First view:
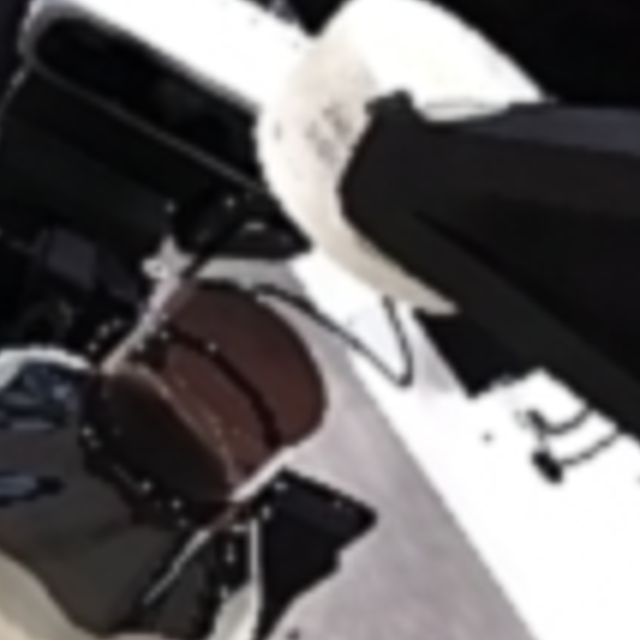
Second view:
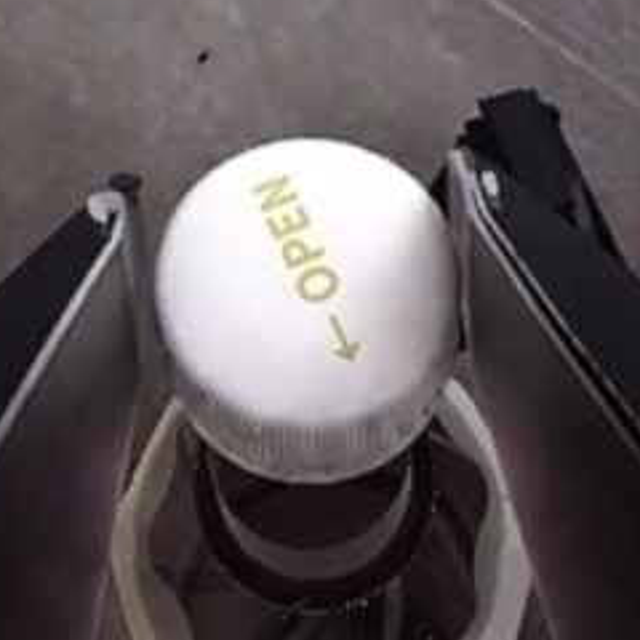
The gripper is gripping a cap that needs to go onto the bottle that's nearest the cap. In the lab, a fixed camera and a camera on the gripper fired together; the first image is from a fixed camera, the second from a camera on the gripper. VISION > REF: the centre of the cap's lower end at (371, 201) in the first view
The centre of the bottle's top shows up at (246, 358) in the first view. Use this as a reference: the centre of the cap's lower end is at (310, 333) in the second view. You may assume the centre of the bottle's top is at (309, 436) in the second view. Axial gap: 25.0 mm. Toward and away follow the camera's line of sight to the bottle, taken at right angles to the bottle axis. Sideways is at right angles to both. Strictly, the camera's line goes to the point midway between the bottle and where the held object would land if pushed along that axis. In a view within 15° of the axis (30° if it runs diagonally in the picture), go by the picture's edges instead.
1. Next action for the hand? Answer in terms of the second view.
Move the cap 1.6 mm left and 1.9 mm towards the camera. Then slide it straight on.
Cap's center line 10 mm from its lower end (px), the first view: (436, 132)
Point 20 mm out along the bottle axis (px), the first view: (353, 250)
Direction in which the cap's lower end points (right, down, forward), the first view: [-0.48, 0.54, 0.69]
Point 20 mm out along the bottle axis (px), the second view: (300, 372)
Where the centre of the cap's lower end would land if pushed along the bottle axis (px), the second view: (320, 418)
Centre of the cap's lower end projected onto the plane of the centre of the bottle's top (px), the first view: (236, 341)
